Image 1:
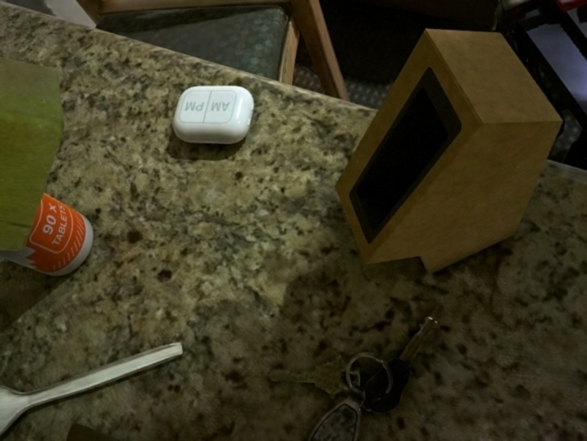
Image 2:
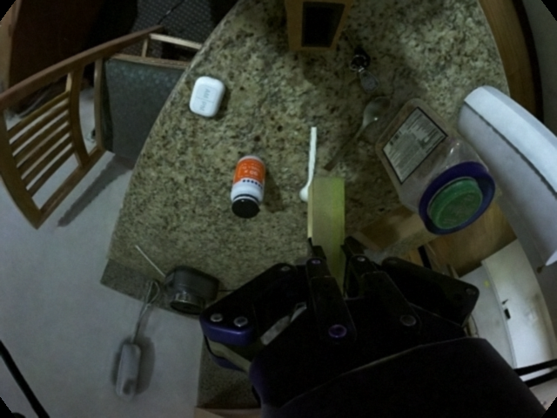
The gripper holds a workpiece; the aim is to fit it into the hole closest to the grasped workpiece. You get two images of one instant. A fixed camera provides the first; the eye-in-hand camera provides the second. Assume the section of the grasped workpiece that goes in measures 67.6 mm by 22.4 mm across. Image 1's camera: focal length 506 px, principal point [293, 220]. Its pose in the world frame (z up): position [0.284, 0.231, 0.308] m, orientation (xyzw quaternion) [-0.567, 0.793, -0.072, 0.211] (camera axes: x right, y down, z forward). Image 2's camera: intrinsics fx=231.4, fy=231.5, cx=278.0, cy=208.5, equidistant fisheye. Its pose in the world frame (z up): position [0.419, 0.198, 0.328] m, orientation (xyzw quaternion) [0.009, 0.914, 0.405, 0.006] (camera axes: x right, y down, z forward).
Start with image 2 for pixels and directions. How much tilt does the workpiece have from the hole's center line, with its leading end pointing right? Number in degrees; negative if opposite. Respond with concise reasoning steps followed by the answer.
Leading end at [323, 182]
50 mm back along its center line: [323, 244]
If it were straight, that would be at [321, 240]
The difference has a component of 2.8 px right
At about 1.19 px/mm, that's 2.8 / 1.19 = 2.4 mm
Its rear end leans asin(2.4 / 50) = 3° that way, so its leading end points left
So: -3
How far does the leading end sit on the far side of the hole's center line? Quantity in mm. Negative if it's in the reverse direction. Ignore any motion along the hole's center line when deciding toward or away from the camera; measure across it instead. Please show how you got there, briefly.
Image 2: leading end at [323, 182], hole at [319, 28]
Image 1: leading end at [42, 170], hole at [395, 167]
Let g be the gap along the axis, d the offset away from image 2's camera, and s the offset to the right in image 2
s ≈ -0.4 mm
In image 2 it looks 115.2 mm out along the axis: 0.87 g + 0.5 d = 115.2
In image 1 it looks -6.8 mm across the axis (down is positive): 0.68 d + 0.74 s = -6.8
Solving: g = 137.9 mm, d = -9.6 mm
So: -9.6
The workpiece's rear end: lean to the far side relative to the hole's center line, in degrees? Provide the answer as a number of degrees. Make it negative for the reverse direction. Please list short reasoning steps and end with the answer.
If it were straight, the workpiece would be seen about 98° from end-on
It's seen about 83° from end-on
Its rear end leans 98 - 83 = 15° to the near side, so its leading end points to the far side
So: -15
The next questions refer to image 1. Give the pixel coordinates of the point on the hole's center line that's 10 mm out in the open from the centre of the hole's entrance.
[375, 168]
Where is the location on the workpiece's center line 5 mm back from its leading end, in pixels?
[24, 169]
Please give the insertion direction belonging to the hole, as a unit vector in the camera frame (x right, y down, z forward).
[0.92, -0.10, 0.38]
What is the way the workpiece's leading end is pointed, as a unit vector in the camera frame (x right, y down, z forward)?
[0.80, 0.04, 0.59]
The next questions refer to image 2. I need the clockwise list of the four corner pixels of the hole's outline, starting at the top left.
[306, 6], [340, 8], [329, 44], [304, 43]
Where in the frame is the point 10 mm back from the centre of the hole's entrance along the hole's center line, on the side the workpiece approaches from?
[320, 37]
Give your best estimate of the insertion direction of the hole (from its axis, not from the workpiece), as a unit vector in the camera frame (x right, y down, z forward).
[-0.02, -0.97, -0.26]
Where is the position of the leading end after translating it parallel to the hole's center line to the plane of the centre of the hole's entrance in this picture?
[318, 23]
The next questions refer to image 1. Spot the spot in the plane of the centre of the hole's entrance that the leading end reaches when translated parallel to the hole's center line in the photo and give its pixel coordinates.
[403, 150]
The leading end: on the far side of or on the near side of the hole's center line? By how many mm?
Near side, 6.6 mm
